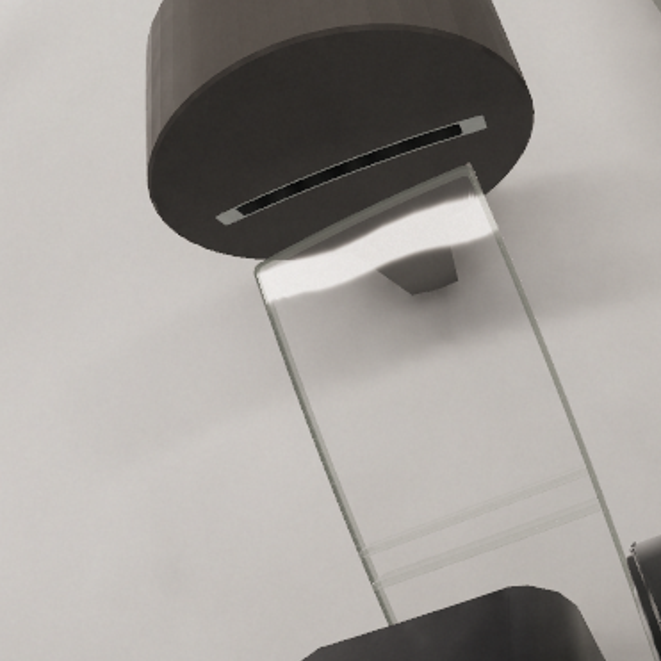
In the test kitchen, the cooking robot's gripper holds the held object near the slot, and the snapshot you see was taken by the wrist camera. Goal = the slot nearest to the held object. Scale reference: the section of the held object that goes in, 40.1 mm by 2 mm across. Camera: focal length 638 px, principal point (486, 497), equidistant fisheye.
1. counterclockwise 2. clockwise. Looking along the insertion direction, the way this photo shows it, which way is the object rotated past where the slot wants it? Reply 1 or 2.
1

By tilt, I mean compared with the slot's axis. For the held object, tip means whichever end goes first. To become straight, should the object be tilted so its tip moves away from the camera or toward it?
It should be tilted so its tip moves away from the camera.

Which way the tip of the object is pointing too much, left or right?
It points too much to the left.

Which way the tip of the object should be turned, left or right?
It should be turned to the right.

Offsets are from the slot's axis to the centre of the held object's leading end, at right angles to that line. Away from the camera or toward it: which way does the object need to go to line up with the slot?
away

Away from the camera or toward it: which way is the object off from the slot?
toward
